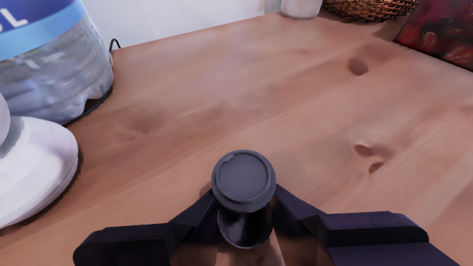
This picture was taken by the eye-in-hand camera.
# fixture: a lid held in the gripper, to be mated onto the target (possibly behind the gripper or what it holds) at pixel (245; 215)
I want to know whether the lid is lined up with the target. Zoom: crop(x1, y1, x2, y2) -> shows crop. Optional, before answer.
crop(150, 66, 350, 266)
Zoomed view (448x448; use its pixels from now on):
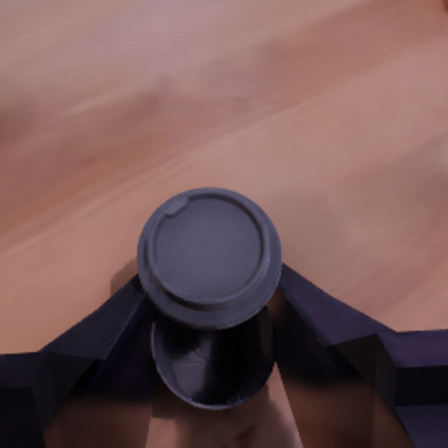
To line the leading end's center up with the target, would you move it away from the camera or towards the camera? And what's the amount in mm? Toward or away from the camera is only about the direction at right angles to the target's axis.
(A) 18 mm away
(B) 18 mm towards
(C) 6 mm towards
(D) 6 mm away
B
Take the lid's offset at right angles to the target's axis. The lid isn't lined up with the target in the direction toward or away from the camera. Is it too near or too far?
Too far
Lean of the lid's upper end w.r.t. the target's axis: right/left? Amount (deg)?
Left, 3°
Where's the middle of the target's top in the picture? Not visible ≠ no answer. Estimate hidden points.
[213, 335]
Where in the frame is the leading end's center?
[208, 254]
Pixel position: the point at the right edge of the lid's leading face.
[281, 261]
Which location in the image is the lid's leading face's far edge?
[216, 191]
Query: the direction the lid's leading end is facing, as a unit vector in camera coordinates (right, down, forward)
[0.06, 0.58, 0.82]
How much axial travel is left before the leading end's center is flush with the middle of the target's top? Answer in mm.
Unclear when looking along the axis: probably 0 to 9 mm. A look from the side would settle it.
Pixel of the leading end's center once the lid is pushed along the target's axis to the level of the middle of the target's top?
[208, 264]
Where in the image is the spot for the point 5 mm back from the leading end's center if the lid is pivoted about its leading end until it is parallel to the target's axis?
[209, 245]
